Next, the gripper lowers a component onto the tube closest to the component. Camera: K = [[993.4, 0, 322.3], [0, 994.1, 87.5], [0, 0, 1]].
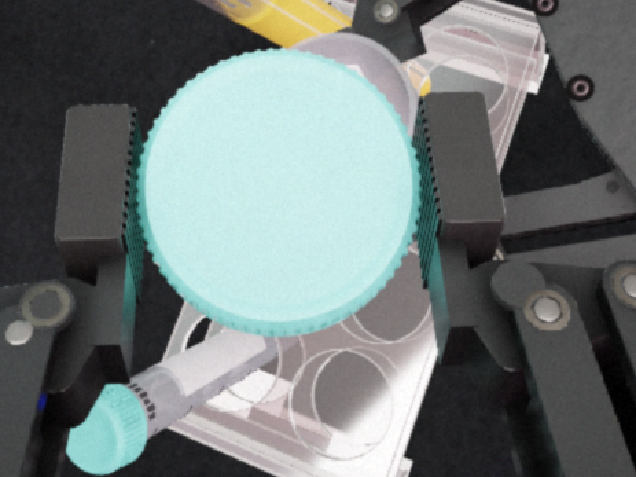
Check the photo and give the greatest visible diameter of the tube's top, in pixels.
168
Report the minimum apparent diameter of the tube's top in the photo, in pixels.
160
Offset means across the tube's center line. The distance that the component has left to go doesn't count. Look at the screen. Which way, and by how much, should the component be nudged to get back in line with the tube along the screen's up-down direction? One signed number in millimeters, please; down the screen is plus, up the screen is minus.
-19.2 mm
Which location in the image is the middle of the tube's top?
[333, 112]
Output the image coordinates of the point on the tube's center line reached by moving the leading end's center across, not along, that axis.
[284, 54]
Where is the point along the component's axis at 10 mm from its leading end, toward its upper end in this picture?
[279, 188]
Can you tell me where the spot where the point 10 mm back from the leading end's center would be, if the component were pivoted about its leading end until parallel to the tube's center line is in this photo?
[259, 188]
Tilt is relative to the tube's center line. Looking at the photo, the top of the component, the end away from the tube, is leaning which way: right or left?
right
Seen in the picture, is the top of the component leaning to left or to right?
right
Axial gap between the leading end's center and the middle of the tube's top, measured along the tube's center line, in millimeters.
36.7 mm
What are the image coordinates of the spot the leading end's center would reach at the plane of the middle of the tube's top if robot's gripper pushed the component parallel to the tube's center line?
[330, 227]
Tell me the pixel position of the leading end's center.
[278, 198]
